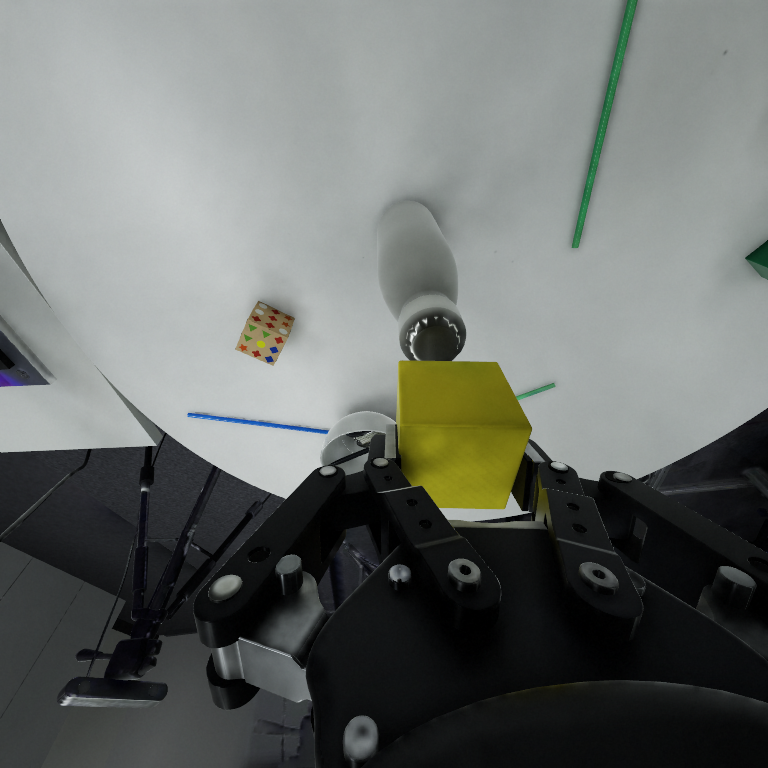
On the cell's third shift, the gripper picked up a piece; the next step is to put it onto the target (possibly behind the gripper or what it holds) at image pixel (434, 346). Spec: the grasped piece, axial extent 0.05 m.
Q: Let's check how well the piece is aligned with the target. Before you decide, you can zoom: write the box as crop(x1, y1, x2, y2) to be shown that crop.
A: crop(290, 260, 570, 540)
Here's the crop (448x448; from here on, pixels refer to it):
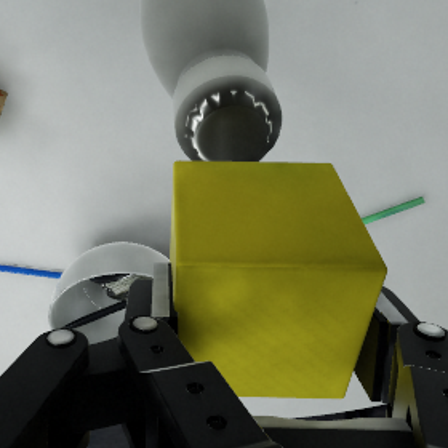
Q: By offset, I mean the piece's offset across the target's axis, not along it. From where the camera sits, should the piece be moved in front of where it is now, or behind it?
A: in front
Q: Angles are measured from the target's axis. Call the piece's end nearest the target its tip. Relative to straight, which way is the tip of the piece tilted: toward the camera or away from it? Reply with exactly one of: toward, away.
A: away
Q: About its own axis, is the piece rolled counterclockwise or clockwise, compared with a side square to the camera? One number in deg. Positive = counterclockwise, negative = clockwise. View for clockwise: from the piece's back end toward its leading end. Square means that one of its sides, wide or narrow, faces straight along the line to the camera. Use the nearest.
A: -15
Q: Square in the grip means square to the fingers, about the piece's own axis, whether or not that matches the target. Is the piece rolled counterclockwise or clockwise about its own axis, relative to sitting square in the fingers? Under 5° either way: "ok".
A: ok
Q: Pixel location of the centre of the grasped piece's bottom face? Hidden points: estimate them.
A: (244,223)
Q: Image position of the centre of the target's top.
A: (231,137)
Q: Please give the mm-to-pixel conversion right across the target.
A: 2.6
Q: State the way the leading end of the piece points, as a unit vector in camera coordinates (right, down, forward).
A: [0.02, -0.55, 0.83]
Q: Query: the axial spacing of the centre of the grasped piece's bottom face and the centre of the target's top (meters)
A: 0.042
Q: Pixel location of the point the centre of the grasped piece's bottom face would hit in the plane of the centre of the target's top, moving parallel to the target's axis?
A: (228,152)
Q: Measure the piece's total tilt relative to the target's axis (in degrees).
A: 7
